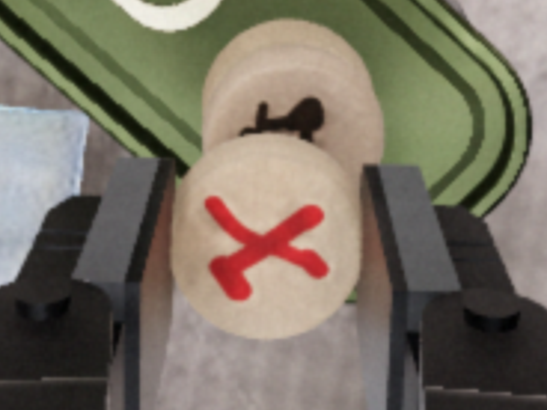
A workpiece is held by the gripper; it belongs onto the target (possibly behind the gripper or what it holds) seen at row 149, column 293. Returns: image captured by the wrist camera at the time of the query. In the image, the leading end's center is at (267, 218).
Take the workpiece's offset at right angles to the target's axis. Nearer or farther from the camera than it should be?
farther

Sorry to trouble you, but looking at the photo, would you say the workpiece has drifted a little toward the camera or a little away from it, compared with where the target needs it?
away

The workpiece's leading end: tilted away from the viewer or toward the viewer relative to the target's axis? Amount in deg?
away, 3°
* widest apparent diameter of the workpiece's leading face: 185 px
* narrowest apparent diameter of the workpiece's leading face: 175 px
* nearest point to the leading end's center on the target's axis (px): (294, 172)
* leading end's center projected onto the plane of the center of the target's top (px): (267, 193)
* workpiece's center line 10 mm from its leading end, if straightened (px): (266, 255)
